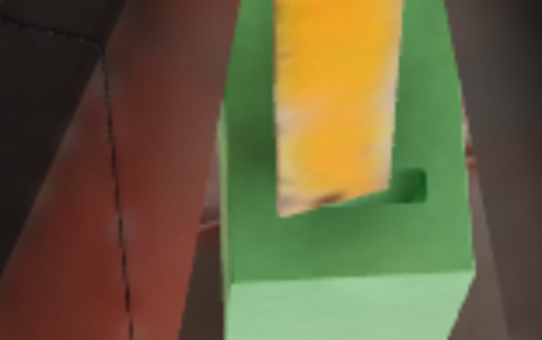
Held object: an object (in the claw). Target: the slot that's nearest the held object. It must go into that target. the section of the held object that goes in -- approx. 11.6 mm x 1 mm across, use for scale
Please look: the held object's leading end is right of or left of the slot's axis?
Left

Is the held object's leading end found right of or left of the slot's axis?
Left

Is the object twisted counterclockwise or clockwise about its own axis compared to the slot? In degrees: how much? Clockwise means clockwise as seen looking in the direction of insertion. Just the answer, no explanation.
12.1° counterclockwise

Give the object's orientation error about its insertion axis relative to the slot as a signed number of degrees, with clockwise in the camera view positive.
-12.1°

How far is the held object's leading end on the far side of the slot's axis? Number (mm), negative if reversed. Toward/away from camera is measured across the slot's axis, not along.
-3.5

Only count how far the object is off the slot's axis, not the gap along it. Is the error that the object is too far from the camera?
No

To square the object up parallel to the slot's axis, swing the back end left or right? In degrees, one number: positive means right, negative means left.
+3.8

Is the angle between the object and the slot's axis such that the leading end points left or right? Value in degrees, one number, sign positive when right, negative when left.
+3.8

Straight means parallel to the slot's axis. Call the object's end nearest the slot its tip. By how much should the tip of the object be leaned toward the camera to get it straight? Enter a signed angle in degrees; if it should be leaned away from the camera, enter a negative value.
-3.6°

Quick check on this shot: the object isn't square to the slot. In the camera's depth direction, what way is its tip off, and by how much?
Toward the camera, 3.6°
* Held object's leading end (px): (333, 199)
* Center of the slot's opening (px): (359, 188)
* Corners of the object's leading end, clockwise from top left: (277, 209), (386, 180), (389, 189), (279, 219)
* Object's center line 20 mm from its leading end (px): (334, 123)
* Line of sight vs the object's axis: 20.4°
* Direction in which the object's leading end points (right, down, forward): [-0.06, 0.52, 0.85]
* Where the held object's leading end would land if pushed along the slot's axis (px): (330, 216)
